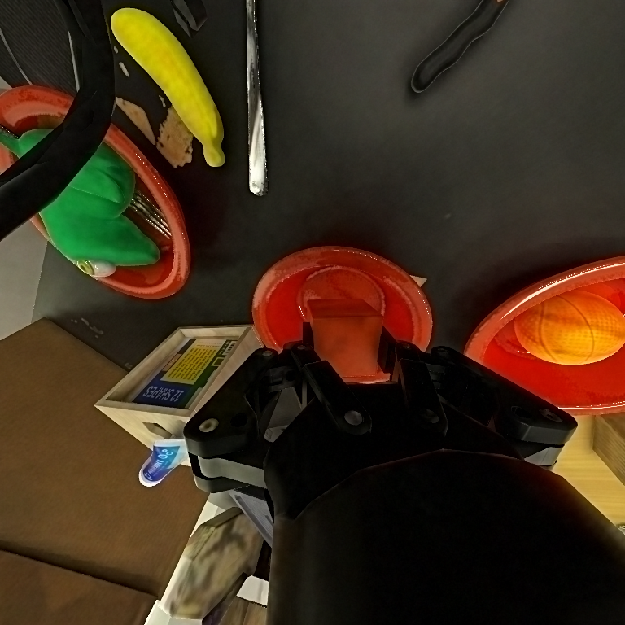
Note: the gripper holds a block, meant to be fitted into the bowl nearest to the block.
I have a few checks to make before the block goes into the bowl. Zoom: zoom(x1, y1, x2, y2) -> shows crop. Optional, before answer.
zoom(210, 80, 550, 420)
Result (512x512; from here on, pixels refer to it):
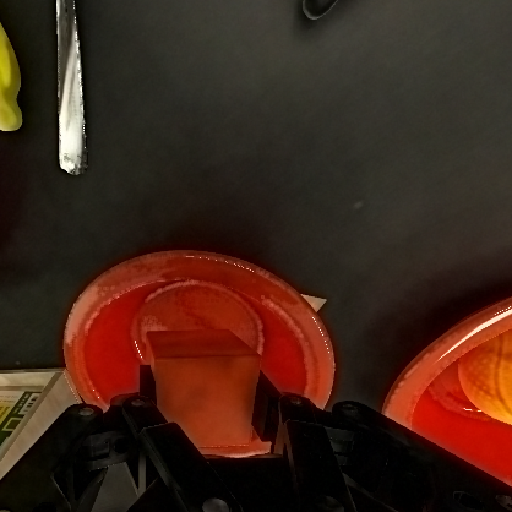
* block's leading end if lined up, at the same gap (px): (181, 401)

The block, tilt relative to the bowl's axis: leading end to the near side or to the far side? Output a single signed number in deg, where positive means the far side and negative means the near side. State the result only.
18.2

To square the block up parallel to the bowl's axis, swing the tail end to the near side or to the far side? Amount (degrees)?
far side, 18.2°
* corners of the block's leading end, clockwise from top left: (145, 329), (229, 328), (223, 403), (146, 405)
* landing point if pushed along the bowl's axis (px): (191, 348)
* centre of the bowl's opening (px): (185, 381)

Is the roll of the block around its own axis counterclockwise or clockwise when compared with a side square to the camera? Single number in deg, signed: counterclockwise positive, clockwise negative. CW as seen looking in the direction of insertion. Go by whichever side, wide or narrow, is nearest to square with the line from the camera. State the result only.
-18.3
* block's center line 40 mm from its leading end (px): (198, 404)

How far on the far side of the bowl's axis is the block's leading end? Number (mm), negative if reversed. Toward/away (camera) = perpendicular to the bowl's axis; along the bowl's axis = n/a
-28.0

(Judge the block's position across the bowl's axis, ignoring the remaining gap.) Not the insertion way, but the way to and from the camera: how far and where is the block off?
28.0 mm too close to the camera
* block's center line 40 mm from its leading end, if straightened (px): (174, 420)
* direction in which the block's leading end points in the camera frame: [-0.05, -0.37, 0.93]
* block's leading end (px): (186, 368)
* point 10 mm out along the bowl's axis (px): (183, 391)
